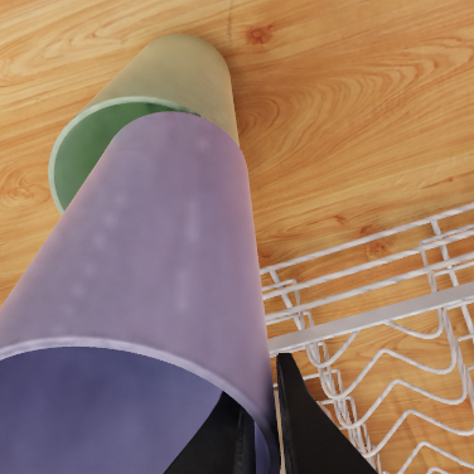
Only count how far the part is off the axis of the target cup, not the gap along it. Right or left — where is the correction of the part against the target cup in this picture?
Left

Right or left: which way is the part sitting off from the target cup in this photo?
right

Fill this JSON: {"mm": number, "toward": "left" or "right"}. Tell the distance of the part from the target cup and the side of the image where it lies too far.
{"mm": 11.1, "toward": "right"}

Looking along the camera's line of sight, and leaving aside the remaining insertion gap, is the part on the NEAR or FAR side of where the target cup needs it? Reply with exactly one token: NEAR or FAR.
NEAR

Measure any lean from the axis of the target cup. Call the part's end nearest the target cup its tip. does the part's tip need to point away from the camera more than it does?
yes

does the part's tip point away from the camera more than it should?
no
